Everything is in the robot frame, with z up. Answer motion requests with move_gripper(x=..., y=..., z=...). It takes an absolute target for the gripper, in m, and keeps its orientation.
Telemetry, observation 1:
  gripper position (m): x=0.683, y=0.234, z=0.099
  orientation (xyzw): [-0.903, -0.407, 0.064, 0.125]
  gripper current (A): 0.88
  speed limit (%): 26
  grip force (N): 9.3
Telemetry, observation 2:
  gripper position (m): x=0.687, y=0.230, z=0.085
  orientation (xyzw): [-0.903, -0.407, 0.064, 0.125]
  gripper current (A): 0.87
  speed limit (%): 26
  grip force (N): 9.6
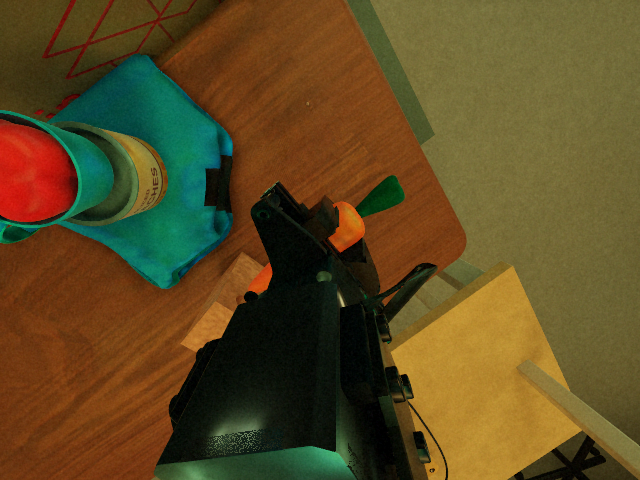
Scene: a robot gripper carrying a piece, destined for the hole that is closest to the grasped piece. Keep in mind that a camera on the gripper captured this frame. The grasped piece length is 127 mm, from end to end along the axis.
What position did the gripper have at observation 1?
x=0.683, y=0.234, z=0.099
